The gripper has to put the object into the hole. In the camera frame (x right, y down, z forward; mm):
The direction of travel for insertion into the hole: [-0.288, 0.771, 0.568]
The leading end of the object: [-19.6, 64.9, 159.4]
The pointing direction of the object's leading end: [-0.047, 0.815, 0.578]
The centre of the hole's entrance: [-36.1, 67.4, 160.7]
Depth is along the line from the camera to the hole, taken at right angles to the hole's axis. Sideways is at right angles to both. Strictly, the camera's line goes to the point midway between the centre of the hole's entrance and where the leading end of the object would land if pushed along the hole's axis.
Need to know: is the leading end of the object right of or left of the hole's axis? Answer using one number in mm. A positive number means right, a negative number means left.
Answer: 15

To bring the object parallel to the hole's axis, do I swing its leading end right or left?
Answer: Left

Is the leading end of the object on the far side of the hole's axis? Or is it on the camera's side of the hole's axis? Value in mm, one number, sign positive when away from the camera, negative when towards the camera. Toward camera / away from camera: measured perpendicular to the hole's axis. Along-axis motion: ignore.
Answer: 3
